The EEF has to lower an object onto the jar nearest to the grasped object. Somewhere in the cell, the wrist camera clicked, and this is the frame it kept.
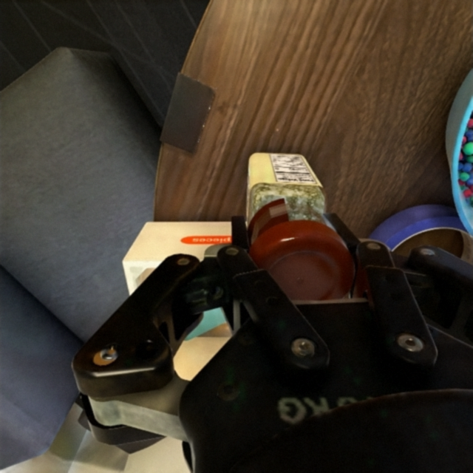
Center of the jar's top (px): (290, 245)
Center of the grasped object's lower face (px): (295, 264)
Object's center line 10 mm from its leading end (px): (299, 278)
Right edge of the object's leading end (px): (345, 250)
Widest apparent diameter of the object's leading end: 103 px
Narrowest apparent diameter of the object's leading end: 81 px
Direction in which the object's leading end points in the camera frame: [-0.04, -0.51, 0.86]
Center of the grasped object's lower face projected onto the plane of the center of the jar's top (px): (289, 242)
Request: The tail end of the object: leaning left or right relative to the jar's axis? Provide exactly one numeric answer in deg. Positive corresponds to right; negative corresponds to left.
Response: 2
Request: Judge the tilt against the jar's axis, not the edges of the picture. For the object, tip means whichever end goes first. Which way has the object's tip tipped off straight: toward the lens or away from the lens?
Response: Toward the lens, by 3°.
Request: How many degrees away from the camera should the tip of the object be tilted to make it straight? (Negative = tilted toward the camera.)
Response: 3°
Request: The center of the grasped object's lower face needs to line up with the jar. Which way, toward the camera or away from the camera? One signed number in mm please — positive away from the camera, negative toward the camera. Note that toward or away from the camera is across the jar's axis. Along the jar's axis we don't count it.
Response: 2.1
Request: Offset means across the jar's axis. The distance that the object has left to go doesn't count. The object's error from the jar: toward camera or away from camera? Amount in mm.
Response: Toward camera, 2.1 mm.
